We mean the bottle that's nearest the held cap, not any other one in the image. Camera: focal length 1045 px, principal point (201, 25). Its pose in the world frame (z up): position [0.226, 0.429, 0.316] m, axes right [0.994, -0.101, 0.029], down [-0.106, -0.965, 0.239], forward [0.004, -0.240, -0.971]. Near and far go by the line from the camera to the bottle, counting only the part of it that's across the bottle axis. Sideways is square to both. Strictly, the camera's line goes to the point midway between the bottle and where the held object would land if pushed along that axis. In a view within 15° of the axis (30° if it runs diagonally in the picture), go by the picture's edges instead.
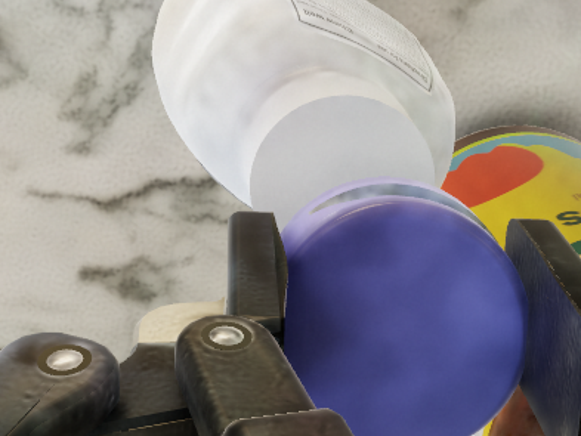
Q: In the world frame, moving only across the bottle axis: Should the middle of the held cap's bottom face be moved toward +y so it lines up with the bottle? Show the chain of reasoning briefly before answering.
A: Move to the right ≈ 0.7 mm, along [0.96, 0.29, 0.00]
Move away from the viewer ≈ -6.5 mm, along [0.29, -0.96, 0.00]
y: 0.7 × 0.29 + -6.5 × -0.96 = 6.4 mm
Answer: Yes

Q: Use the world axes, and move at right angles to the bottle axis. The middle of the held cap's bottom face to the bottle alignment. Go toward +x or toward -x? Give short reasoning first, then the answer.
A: Move to the right ≈ 0.7 mm, along [0.96, 0.29, 0.00]
Move away from the viewer ≈ -6.5 mm, along [0.29, -0.96, 0.00]
x: 0.7 × 0.96 + -6.5 × 0.29 = -1.2 mm
Answer: -x

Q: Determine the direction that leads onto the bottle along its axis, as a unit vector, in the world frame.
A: [0.00, 0.00, -1.00]

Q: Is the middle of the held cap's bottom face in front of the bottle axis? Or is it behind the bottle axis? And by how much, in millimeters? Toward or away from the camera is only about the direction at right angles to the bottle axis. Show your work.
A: Leading end at (384, 297), bottle at (342, 185)
Gap along the axis ≈ 31.1 mm
Pushed straight on, it lands at (351, 216)
Its miss has a component of 32.1 px away from the viewer
Scale that way ≈ 4.92 px/mm
Offset = 32.1 / 4.92 = 6.5 mm
Answer: 6.5 mm behind

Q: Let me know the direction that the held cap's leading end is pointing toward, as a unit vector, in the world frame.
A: [0.03, -0.12, -0.99]

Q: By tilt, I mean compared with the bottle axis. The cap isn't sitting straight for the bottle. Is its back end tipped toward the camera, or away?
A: Toward

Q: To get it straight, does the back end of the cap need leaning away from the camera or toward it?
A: Away from the camera
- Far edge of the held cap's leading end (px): (429, 406)
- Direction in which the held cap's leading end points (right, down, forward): [0.01, -0.12, 0.99]
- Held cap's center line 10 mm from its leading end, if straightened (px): (397, 329)
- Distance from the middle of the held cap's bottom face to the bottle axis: 6.6 mm
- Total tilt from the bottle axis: 7°
